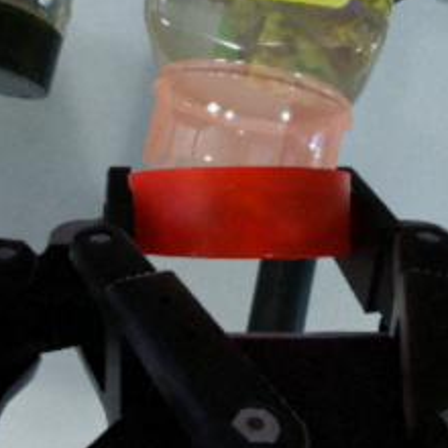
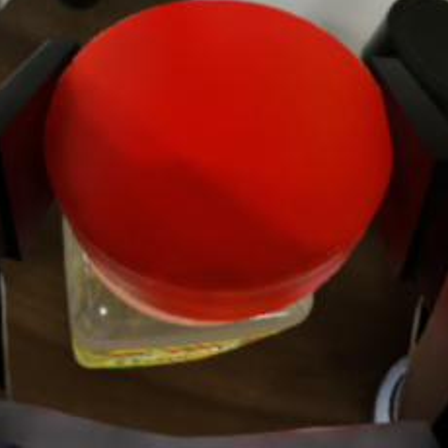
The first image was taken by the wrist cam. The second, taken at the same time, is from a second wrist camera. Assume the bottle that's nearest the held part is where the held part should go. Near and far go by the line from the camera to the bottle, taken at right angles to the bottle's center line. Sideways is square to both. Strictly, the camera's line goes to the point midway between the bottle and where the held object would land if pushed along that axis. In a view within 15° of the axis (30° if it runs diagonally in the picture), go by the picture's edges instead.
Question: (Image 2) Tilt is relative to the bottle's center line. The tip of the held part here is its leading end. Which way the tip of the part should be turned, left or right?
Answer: It should be turned to the left.
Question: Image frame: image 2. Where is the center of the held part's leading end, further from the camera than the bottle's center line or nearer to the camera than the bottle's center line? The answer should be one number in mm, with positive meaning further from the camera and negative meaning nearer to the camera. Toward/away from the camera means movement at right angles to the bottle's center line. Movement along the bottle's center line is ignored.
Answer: -1
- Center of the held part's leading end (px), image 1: (235, 175)
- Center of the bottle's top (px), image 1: (248, 110)
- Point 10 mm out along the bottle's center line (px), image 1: (240, 147)
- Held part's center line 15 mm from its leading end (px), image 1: (236, 234)
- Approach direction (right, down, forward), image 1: [0.22, -0.97, 0.13]
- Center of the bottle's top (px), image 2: (197, 205)
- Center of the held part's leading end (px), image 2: (216, 175)
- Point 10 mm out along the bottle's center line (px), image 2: (208, 187)
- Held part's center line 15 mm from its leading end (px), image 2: (219, 131)
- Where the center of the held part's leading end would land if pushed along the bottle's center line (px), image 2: (196, 208)
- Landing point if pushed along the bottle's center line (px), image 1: (249, 110)
